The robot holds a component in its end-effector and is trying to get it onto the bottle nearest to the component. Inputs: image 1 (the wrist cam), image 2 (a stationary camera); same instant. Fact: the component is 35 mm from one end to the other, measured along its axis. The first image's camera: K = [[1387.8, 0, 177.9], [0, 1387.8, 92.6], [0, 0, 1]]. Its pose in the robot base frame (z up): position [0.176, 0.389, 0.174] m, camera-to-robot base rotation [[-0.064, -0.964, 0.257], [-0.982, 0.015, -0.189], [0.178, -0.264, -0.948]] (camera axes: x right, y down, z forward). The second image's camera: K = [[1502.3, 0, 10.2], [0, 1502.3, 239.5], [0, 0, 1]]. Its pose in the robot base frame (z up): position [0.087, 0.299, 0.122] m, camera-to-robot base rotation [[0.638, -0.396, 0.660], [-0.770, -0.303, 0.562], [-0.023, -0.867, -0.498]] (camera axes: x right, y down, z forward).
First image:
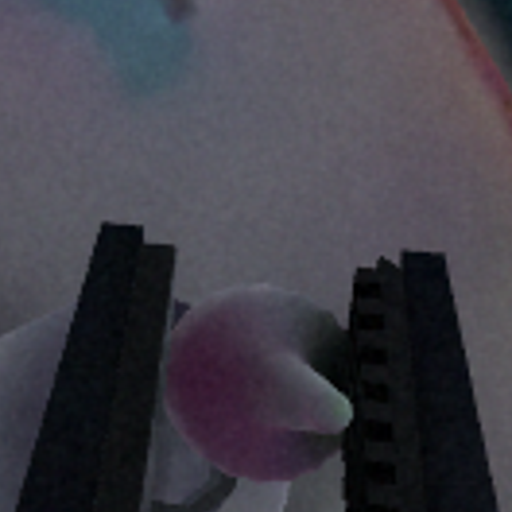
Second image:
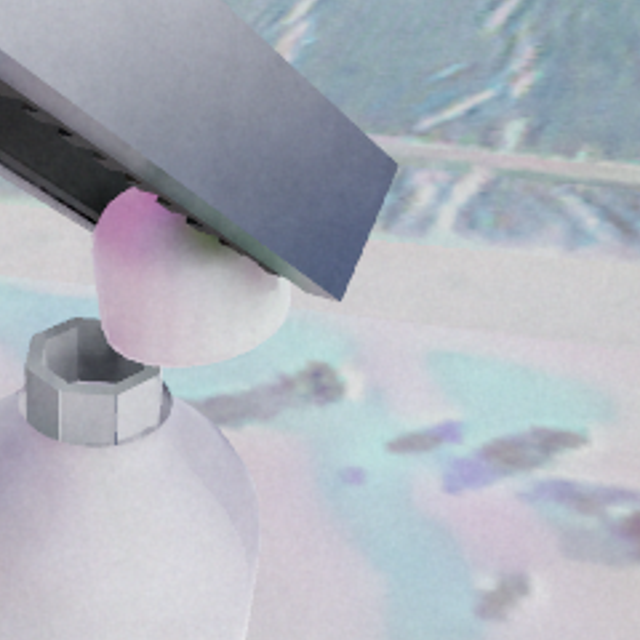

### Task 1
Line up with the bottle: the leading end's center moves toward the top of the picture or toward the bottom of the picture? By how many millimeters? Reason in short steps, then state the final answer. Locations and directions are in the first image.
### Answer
Leading end at [248, 376], bottle at [176, 451]
Gap along the axis ≈ 3.1 mm
Pushed straight on, it lands at [240, 378]
Its miss has a component of 73.7 px toward the top of the picture
Scale that way ≈ 11.13 px/mm
Offset = 73.7 / 11.13 = 6.6 mm
Final answer: Down, 6.6 mm

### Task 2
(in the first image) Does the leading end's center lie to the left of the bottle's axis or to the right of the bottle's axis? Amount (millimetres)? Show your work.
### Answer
Leading end at [248, 376], bottle at [176, 451]
Gap along the axis ≈ 3.1 mm
Pushed straight on, it lands at [240, 378]
Its miss has a component of 65.3 px to the right
Scale that way ≈ 10.64 px/mm
Offset = 65.3 / 10.64 = 6.1 mm
Final answer: Right, 6.1 mm

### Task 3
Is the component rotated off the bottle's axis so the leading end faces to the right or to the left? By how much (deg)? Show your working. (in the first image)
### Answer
Leading end at [248, 376]
30 mm back along its center line: [311, 404]
If it were straight, that would be at [344, 345]
The difference has a component of 33.2 px to the left
At about 13.77 px/mm, that's 33.2 / 13.77 = 2.4 mm
Its tail end leans asin(2.4 / 30) = 5° that way, so its leading end points to the right
Final answer: Right, 5°

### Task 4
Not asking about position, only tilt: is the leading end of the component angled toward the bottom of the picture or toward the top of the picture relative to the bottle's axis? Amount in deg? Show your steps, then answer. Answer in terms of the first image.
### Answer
Leading end at [248, 376]
30 mm back along its center line: [311, 404]
If it were straight, that would be at [344, 345]
The difference has a component of 58.4 px toward the bottom of the picture
At about 14.52 px/mm, that's 58.4 / 14.52 = 4.0 mm
Its tail end leans asin(4.0 / 30) = 8° that way, so its leading end points toward the top of the picture
Final answer: Up, 8°

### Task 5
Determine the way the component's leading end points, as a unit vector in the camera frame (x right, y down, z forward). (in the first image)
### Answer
[-0.10, 0.14, 0.99]

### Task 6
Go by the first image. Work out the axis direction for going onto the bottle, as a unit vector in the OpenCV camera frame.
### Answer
[-0.18, 0.26, 0.95]

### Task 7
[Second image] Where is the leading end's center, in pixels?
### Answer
[195, 319]

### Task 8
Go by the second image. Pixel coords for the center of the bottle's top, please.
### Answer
[93, 354]

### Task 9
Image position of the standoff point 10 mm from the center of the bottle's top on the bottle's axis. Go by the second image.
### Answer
[94, 258]

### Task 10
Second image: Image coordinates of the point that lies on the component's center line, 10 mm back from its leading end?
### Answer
[182, 224]

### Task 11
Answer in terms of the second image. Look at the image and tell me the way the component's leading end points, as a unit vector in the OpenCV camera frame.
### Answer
[0.17, 0.83, 0.53]

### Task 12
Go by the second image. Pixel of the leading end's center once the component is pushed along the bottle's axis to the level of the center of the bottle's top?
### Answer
[194, 349]

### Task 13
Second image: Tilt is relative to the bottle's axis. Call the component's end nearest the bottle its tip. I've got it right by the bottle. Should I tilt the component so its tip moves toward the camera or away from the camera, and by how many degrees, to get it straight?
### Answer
Tip toward the camera, 3°

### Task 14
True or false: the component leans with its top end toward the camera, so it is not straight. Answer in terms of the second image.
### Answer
True
